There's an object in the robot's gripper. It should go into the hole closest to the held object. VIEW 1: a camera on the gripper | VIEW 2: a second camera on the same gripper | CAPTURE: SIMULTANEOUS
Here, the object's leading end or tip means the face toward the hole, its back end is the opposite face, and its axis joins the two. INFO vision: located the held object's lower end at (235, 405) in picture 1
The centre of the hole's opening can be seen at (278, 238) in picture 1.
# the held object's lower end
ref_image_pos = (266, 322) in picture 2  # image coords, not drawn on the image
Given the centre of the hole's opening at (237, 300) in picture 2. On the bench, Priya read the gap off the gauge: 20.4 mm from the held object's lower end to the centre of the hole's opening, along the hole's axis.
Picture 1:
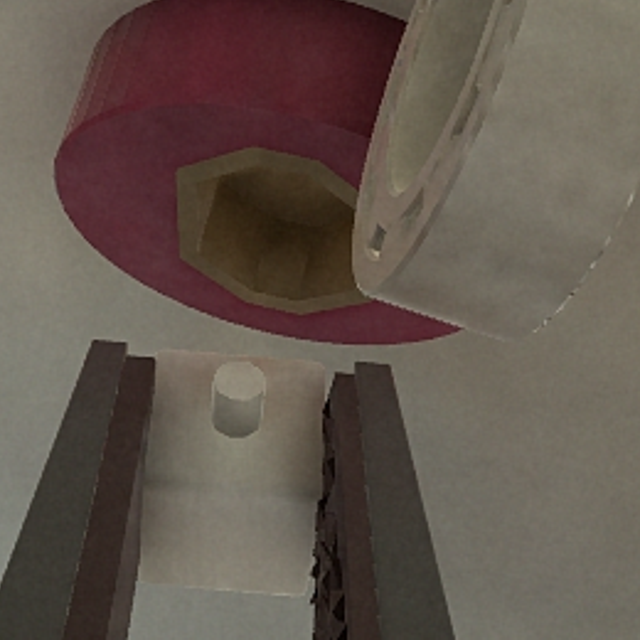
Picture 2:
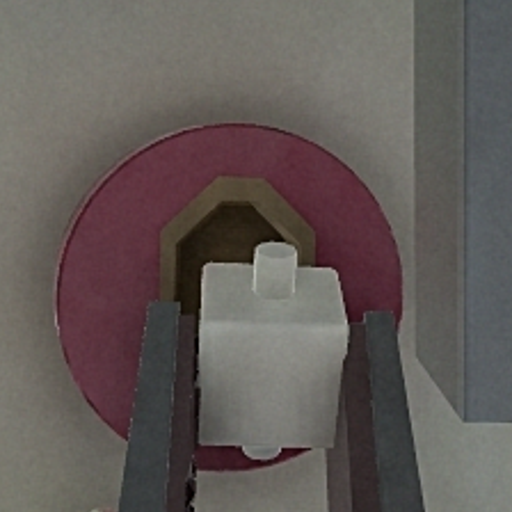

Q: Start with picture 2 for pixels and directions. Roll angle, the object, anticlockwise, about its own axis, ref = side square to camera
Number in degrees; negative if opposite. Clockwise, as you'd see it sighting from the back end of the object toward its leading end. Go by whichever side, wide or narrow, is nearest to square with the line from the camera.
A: -7

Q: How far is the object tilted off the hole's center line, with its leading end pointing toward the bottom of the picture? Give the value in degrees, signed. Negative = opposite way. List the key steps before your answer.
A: Leading end at (266, 322)
10 mm back along its center line: (269, 358)
If it were straight, that would be at (283, 334)
The difference has a component of 24.8 px toward the bottom of the picture
At about 8.05 px/mm, that's 24.8 / 8.05 = 3.1 mm
Its back end leans asin(3.1 / 10) = 18° that way, so its leading end points toward the top of the picture
=> -18
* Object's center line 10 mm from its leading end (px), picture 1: (230, 483)
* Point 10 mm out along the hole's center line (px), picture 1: (258, 318)
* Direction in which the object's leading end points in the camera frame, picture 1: [0.06, -0.67, 0.74]
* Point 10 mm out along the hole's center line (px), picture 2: (251, 309)
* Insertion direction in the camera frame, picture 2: [-0.28, -0.09, 0.96]
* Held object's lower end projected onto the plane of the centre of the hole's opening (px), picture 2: (237, 301)
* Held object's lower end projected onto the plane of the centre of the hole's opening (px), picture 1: (279, 237)
